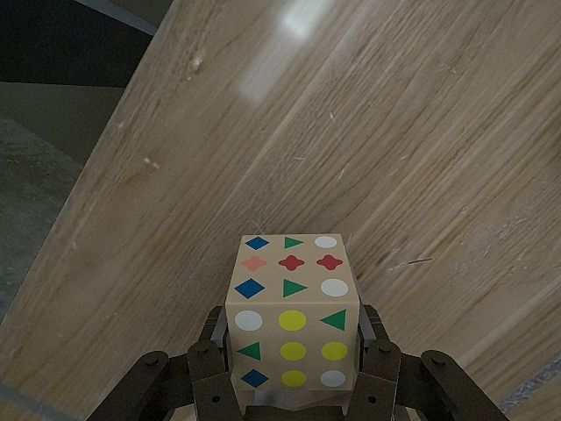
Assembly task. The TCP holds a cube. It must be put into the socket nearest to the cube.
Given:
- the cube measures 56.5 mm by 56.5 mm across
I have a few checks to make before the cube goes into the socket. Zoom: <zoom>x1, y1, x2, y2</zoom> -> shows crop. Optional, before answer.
<zoom>210, 191, 440, 421</zoom>
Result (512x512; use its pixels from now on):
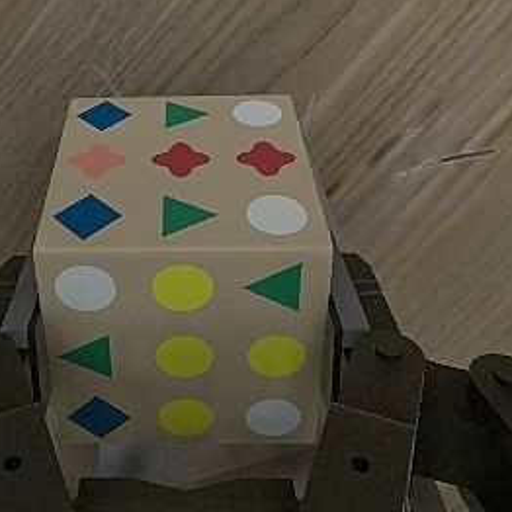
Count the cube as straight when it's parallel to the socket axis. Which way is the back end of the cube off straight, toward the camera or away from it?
Toward the camera, by 13°.
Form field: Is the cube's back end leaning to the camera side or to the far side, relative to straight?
The back end leans 13° to the camera side.
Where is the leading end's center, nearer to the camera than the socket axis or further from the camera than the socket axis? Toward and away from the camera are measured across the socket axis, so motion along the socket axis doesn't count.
Nearer
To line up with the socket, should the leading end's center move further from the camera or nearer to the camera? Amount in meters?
0.0035 m further
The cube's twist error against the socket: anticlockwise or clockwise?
The twist error is clockwise.
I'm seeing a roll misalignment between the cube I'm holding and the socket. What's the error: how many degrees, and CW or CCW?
2° CW
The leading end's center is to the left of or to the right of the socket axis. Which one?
Left
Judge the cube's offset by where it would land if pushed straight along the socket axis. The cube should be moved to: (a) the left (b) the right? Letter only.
b
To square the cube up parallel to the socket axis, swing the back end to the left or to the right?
Left
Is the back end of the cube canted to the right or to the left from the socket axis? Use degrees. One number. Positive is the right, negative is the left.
17
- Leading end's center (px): (184, 341)
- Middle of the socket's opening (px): (208, 370)
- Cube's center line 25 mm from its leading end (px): (183, 267)
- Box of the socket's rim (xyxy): [93, 263, 345, 509]
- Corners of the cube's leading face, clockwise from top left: (87, 263), (281, 261), (315, 446), (59, 445)
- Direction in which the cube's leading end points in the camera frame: [0.03, 0.90, 0.44]
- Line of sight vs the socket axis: 48 degrees
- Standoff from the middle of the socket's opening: 0.0149 m
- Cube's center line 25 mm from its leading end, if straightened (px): (147, 265)
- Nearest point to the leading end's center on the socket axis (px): (188, 329)
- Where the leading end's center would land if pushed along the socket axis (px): (205, 383)
